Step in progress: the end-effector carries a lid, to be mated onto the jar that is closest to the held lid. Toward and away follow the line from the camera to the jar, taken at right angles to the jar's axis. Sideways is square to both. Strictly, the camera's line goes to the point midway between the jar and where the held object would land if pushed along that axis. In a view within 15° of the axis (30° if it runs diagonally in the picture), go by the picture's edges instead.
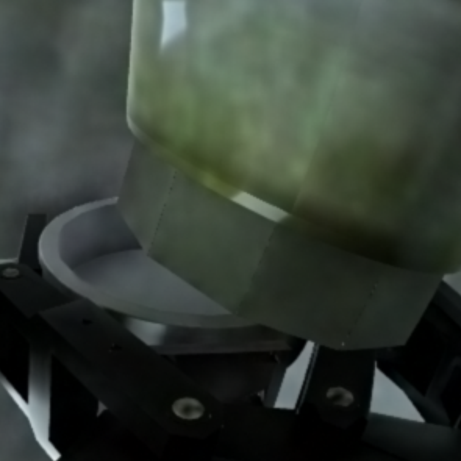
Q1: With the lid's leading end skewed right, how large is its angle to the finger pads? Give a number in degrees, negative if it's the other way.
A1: 1
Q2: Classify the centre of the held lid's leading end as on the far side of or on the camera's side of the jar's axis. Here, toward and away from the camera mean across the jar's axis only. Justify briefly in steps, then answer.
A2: Leading end at (183, 245), jar at (274, 245)
Gap along the axis ≈ 17.7 mm
Pushed straight on, it lands at (206, 183)
Its miss has a component of 31.3 px away from the camera
Scale that way ≈ 1.45 px/mm
Offset = 31.3 / 1.45 = 21.6 mm
So: far side
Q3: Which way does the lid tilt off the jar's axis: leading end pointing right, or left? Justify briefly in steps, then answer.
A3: Leading end at (183, 245)
10 mm back along its center line: (178, 279)
If it were straight, that would be at (171, 277)
The difference has a component of 8.0 px right
At about 3.71 px/mm, that's 8.0 / 3.71 = 2.2 mm
Its tail end leans asin(2.2 / 10) = 13° that way, so its leading end points left
So: left
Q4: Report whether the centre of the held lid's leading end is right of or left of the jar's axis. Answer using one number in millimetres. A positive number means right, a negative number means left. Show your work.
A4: Leading end at (183, 245), jar at (274, 245)
Gap along the axis ≈ 17.7 mm
Pushed straight on, it lands at (206, 183)
Its miss has a component of 85.0 px left
Scale that way ≈ 4.38 px/mm
Offset = 85.0 / 4.38 = 19.4 mm
So: -19.4
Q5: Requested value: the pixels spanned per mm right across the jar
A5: 4.7
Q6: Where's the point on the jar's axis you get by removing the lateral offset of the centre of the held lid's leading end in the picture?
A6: (241, 314)
